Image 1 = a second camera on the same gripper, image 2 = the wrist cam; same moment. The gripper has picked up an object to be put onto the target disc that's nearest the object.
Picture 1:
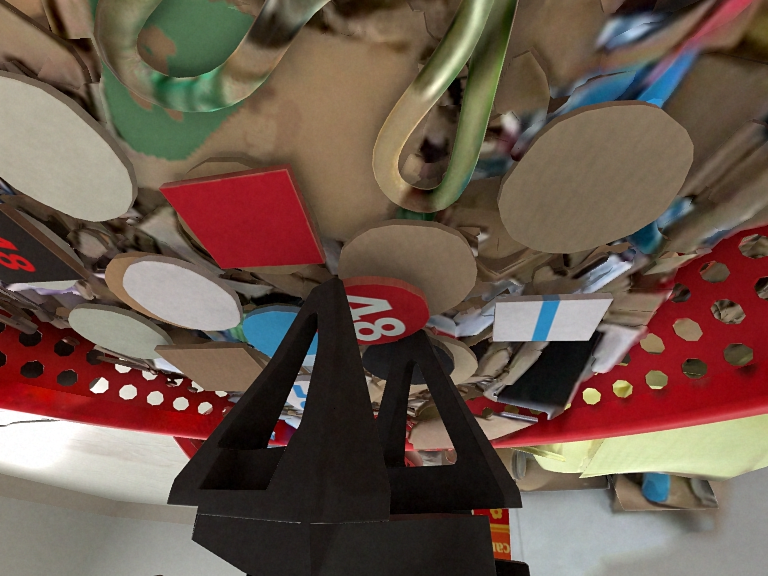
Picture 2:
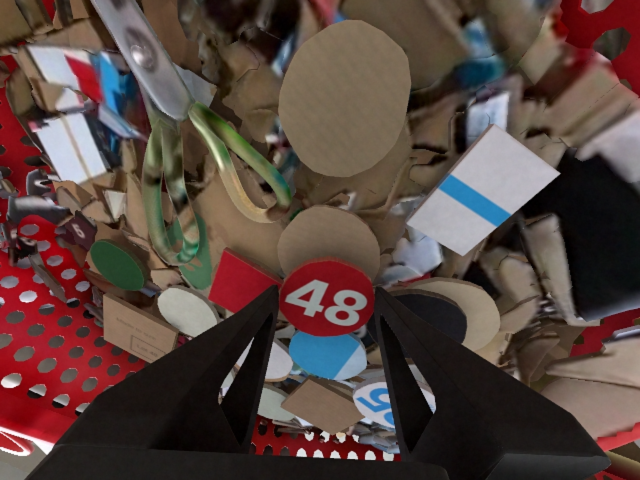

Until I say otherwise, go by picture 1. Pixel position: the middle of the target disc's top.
(406, 279)
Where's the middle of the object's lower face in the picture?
(367, 311)
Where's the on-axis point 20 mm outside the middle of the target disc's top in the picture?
(404, 316)
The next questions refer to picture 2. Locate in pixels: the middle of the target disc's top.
(327, 258)
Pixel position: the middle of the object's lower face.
(326, 298)
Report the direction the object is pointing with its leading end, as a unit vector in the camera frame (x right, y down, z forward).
[0.03, -0.44, 0.90]
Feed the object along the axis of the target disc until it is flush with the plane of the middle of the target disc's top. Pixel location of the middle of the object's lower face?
(328, 289)
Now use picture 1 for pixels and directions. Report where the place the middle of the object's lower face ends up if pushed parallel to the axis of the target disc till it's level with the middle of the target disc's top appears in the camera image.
(369, 297)
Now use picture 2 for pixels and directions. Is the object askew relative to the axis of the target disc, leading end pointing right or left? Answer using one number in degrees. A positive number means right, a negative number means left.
-9
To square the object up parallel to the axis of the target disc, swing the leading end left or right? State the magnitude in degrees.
9 degrees right
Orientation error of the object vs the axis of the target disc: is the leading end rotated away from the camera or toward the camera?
away
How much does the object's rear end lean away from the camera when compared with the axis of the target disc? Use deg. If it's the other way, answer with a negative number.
-2
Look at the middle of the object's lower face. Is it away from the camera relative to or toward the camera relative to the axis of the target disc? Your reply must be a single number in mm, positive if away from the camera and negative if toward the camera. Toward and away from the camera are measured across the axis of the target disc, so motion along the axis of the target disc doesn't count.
21.7
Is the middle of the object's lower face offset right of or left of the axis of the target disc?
right
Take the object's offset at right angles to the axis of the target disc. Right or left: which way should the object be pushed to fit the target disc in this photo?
It should be pushed to the left.
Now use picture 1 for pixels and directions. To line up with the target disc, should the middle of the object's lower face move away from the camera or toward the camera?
toward
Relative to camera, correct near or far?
Near
